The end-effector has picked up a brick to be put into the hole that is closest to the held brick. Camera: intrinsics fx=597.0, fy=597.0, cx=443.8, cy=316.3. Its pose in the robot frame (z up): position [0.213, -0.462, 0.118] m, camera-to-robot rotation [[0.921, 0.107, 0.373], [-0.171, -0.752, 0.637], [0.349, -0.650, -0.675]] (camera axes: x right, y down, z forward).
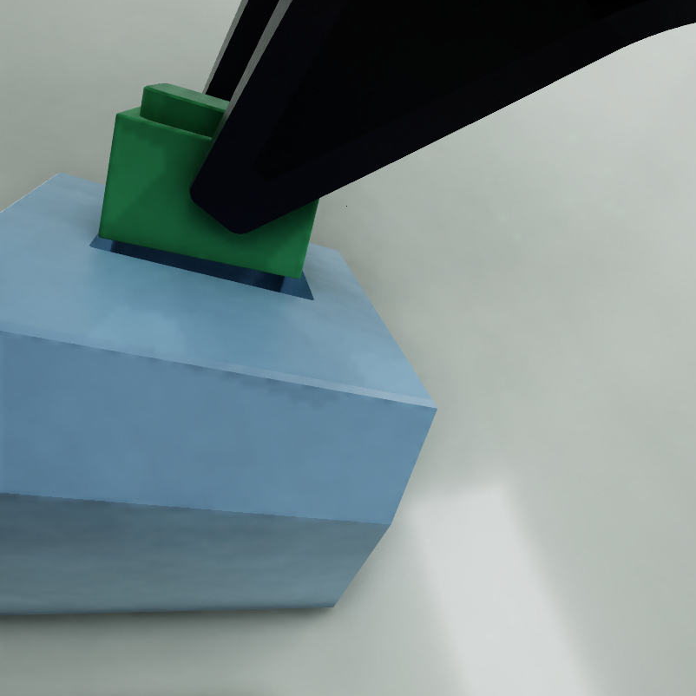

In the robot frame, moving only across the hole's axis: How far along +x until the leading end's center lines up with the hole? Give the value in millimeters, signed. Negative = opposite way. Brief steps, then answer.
Move right ≈ 0.5 mm, along [0.99, -0.09, -0.10]
Move to the far side ≈ -1.7 mm, along [0.04, 0.88, -0.47]
x: 0.5 × 0.99 + -1.7 × 0.04 = 0.4 mm
Final answer: 0.4
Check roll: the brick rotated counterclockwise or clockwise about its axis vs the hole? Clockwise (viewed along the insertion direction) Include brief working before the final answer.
Across its leading end, its midline runs from [118, 215] to [295, 255]
Matched to the hole, that would run from [117, 216] to [295, 253]
So it's rolled about 3° clockwise
Final answer: clockwise
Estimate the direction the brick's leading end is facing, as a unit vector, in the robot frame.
[-0.07, -0.45, -0.89]
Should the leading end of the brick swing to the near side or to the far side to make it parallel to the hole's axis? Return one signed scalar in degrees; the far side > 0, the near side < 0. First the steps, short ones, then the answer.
If it were straight, the brick would be seen about 76° from end-on
It's seen about 75° from end-on
Its back end leans 76 - 75 = 1° to the near side, so its leading end points to the far side
Final answer: -1
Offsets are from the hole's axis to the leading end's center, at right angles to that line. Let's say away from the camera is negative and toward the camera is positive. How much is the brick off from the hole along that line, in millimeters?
-1.7 mm
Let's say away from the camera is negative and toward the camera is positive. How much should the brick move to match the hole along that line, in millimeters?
+1.7 mm
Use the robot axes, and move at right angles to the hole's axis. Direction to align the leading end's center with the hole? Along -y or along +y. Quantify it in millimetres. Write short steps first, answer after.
Move right ≈ 0.5 mm, along [0.99, -0.09, -0.10]
Move to the far side ≈ -1.7 mm, along [0.04, 0.88, -0.47]
y: 0.5 × -0.09 + -1.7 × 0.88 = -1.5 mm
Final answer: 1.5 mm -y
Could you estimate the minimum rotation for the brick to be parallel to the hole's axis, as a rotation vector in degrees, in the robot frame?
[-1, 3, -2]
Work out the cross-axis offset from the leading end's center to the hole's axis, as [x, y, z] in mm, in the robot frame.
[0.4, -1.5, 0.7]
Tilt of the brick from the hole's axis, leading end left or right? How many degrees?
3° right
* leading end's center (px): [211, 236]
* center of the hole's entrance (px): [211, 247]
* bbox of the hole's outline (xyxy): [88, 200, 314, 301]
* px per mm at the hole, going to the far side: 1.4
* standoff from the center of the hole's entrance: 1.6 mm
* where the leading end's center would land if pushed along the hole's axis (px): [209, 244]
